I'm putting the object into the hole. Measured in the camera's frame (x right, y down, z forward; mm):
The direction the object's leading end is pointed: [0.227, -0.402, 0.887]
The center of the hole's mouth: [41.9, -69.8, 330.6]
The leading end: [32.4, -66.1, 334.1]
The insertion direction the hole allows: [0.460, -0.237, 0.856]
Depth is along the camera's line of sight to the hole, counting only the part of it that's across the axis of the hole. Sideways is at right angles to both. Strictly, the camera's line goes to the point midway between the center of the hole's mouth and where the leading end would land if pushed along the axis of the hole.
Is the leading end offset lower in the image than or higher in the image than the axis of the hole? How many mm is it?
Lower, 3 mm
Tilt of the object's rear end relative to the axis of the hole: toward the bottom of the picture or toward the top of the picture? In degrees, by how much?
Down, 11 deg
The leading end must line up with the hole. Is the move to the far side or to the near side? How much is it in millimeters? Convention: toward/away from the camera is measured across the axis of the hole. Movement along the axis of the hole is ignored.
Near side, 10 mm
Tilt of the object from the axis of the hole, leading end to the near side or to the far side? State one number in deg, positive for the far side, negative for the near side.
12
